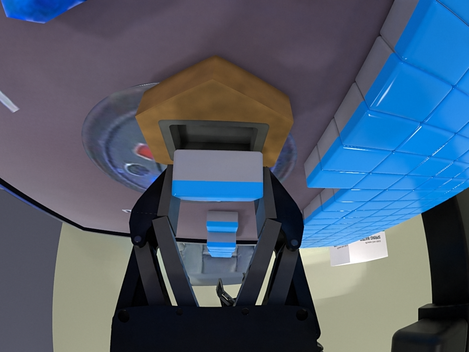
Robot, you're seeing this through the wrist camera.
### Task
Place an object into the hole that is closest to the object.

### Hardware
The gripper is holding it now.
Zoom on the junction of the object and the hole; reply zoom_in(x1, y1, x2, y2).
zoom_in(110, 70, 320, 280)
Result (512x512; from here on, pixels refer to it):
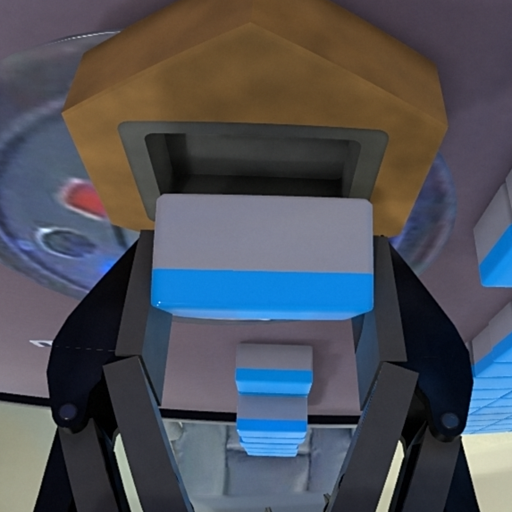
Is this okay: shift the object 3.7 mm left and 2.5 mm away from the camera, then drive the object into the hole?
Not yet. Tilt the object's back end 17 deg towards the camera, pivoting on its leading end. Then make that move, and slide it straight in.
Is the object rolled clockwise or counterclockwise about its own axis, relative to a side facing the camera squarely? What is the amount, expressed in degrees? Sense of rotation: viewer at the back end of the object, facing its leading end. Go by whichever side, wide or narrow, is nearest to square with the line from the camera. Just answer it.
0 deg
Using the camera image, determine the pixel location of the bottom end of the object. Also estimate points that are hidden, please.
(264, 213)
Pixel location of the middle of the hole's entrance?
(252, 181)
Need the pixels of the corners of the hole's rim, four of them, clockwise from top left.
(142, 133), (362, 140), (342, 222), (166, 215)
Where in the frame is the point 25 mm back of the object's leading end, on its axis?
(262, 308)
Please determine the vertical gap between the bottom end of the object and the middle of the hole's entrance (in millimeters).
11.8 mm
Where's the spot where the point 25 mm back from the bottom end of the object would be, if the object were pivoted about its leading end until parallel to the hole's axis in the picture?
(260, 301)
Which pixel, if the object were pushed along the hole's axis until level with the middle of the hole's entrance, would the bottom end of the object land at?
(266, 177)
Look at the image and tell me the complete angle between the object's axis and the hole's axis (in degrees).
17 deg
